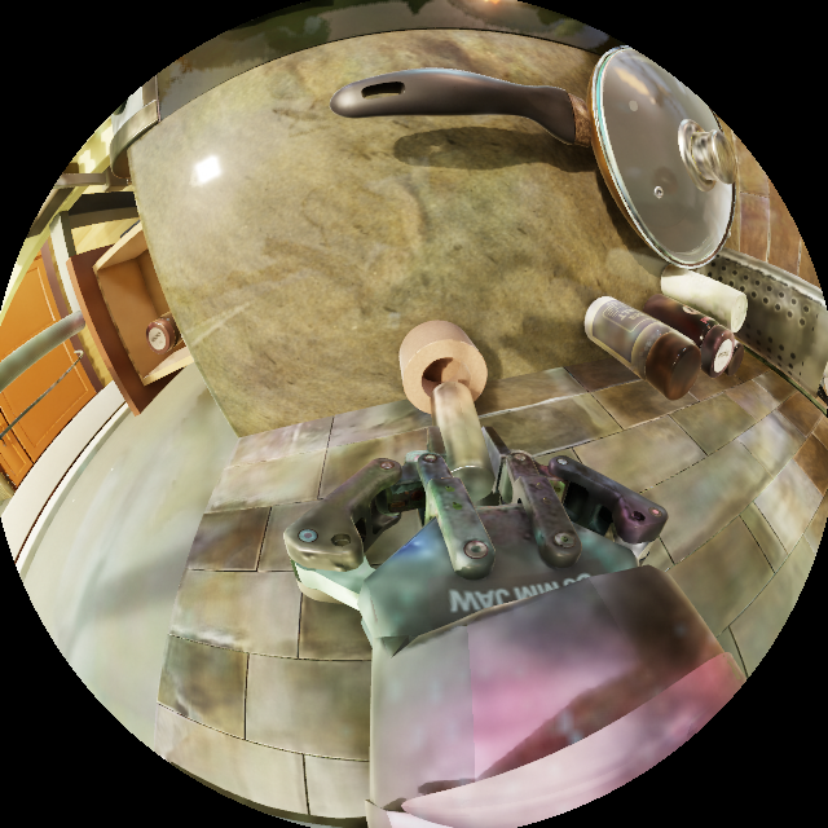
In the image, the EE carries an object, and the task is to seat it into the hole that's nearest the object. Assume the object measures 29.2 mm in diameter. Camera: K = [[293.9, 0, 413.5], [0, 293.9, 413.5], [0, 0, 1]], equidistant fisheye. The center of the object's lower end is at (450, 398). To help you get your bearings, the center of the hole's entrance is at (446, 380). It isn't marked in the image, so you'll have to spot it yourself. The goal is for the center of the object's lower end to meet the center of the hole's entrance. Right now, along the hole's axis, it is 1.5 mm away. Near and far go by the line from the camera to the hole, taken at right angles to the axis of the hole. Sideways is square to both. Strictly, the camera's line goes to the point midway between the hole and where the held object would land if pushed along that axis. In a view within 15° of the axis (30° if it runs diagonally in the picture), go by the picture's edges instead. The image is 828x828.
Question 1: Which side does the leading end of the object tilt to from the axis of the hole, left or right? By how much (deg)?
right, 5 deg
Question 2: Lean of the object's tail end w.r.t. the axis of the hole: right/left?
left
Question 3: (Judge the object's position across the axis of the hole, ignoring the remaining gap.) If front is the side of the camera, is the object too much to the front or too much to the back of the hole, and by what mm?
Too much to the back, 14.4 mm.
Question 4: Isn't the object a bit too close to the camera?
No
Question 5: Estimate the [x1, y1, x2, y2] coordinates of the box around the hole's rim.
[421, 357, 470, 401]
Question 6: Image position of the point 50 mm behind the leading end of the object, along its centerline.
(460, 448)
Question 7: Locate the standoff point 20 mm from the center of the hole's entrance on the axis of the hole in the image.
(452, 396)
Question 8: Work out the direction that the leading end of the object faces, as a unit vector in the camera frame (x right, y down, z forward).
[-0.01, -0.59, 0.81]
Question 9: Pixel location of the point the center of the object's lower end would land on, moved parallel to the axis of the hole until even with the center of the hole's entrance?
(450, 397)
